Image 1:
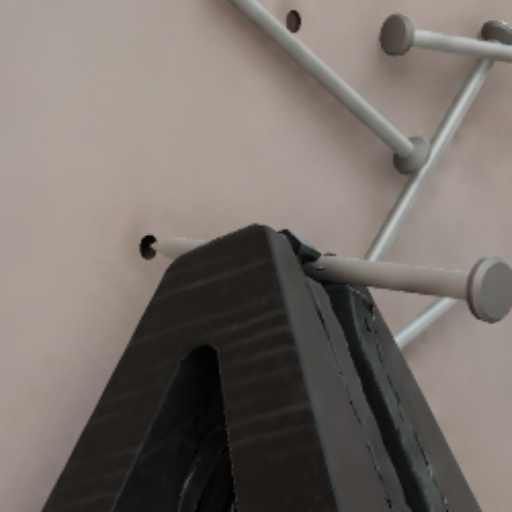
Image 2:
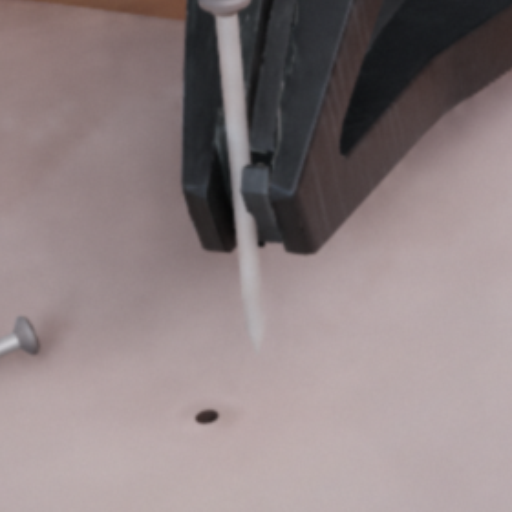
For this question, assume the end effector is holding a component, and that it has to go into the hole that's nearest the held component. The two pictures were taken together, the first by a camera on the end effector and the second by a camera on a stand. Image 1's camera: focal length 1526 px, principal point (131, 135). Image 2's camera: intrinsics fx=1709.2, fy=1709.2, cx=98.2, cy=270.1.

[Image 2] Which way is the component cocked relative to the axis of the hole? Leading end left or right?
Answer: Left
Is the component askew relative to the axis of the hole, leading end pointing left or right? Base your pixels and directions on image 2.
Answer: Left
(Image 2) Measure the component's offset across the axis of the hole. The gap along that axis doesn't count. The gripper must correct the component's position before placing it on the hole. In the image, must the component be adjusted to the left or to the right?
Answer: To the left
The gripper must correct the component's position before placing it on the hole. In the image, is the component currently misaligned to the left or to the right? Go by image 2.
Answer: To the right
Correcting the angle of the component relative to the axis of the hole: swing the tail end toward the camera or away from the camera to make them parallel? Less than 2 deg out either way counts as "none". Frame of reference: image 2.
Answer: none
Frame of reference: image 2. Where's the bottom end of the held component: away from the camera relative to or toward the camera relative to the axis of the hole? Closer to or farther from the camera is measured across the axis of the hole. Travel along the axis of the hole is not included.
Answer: Toward
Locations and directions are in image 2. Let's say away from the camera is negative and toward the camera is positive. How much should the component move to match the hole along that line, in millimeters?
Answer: -1.0 mm
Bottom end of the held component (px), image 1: (152, 245)
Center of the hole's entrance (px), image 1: (148, 247)
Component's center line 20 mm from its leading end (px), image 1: (310, 266)
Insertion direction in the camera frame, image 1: [-0.68, -0.03, 0.73]
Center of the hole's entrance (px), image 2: (207, 416)
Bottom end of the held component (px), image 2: (257, 353)
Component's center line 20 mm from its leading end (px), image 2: (241, 175)
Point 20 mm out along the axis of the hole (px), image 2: (171, 250)
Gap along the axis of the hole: 7.1 mm
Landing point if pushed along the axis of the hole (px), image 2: (268, 410)
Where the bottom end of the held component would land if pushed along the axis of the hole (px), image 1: (99, 239)
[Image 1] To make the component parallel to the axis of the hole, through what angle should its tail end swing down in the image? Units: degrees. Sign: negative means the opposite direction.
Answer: 0
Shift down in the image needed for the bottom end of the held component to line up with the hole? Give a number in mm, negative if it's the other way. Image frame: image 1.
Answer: 0.2
